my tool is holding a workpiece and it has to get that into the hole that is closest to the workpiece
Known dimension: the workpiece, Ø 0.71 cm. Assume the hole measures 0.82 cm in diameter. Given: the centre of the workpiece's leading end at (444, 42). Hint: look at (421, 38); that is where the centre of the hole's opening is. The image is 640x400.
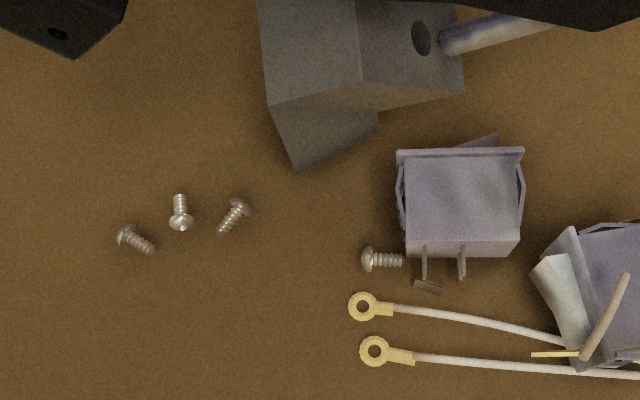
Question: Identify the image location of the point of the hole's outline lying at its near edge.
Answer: (411, 40)
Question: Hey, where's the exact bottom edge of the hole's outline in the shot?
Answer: (425, 56)
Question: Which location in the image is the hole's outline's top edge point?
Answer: (416, 20)
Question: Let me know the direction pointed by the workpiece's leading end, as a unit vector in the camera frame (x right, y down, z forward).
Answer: [-0.75, 0.10, 0.65]
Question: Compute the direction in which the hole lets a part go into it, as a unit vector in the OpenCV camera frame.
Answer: [-0.74, 0.09, 0.66]
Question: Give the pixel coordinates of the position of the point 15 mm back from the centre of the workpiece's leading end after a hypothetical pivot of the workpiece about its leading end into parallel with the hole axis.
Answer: (503, 25)
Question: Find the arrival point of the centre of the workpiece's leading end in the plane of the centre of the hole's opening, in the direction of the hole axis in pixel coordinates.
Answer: (442, 42)
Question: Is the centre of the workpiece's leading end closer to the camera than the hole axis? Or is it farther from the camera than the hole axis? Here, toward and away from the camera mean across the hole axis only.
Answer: farther
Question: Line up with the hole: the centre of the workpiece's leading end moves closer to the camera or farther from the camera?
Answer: closer
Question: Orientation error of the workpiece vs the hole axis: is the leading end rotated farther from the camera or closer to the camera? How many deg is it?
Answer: closer, 1°
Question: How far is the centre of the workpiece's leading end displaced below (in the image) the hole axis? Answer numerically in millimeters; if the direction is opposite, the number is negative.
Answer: 2
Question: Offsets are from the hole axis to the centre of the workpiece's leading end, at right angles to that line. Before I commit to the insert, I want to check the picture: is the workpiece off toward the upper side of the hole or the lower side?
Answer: It's off toward the lower side in the picture.
